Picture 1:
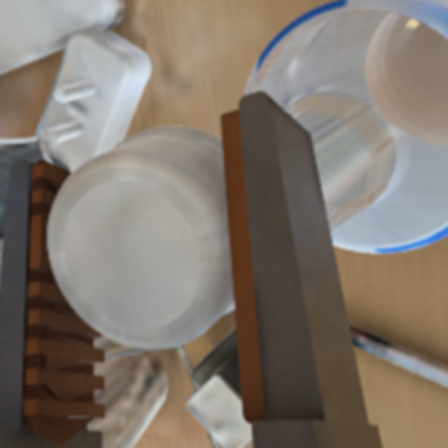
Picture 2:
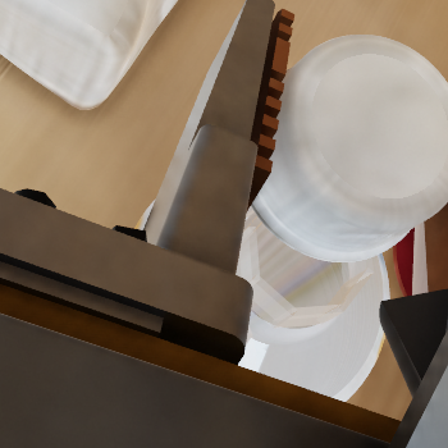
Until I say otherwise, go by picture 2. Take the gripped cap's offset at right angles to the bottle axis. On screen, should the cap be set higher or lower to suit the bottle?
lower
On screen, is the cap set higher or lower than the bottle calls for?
higher
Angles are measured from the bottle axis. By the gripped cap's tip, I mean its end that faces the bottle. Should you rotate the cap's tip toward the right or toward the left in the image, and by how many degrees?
Toward the right, 4.9°
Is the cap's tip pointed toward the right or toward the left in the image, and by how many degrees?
Toward the left, 4.9°
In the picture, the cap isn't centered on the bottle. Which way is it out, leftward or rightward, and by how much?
Leftward, 8.0 mm
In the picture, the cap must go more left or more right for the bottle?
More right
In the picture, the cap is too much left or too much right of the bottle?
Too much left
